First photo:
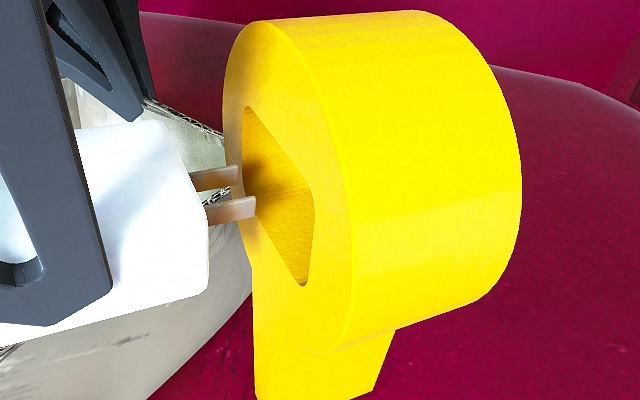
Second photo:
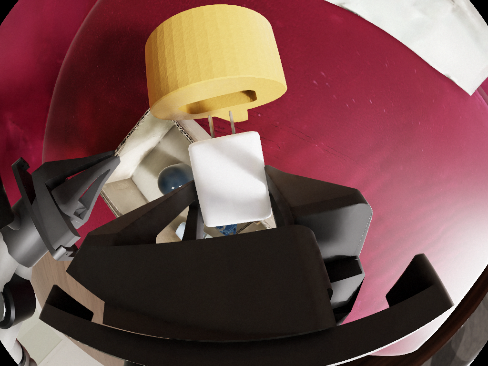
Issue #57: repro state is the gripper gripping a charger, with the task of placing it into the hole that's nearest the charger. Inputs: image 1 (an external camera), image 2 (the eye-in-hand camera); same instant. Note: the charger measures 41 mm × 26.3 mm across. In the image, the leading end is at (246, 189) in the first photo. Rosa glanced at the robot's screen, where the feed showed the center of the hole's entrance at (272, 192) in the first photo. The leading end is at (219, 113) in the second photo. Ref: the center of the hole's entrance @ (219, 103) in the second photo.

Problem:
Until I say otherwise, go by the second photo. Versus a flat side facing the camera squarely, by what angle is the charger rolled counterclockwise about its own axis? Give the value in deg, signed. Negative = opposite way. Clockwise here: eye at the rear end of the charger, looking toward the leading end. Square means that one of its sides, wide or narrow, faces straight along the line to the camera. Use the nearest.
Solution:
+8

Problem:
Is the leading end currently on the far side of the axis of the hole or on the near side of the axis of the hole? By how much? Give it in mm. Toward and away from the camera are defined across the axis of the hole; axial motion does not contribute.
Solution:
Near side, 2.4 mm

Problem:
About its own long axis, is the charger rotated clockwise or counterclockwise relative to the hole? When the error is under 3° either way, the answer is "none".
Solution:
Clockwise

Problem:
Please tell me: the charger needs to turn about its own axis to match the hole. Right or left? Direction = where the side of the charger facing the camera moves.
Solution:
Left

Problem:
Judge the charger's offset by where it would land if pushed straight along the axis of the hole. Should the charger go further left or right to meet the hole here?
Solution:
right

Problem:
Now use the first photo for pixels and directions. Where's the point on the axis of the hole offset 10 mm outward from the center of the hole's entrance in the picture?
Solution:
(235, 200)

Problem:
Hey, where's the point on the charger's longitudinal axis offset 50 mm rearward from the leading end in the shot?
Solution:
(20, 233)

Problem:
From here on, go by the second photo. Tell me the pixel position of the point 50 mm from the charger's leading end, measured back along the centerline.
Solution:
(234, 194)

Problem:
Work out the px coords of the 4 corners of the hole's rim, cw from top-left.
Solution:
(174, 108), (254, 88), (257, 101), (193, 115)

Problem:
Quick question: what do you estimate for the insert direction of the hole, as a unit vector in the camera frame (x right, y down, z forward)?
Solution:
[-0.18, -0.97, -0.16]

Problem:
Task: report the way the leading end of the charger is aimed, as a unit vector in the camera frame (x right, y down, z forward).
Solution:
[-0.17, -0.97, -0.16]

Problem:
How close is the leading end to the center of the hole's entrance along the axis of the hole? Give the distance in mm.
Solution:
7.1 mm

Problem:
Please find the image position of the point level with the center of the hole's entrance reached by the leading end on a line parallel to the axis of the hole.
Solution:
(217, 102)

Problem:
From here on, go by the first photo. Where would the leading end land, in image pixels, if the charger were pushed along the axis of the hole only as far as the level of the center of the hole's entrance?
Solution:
(272, 184)
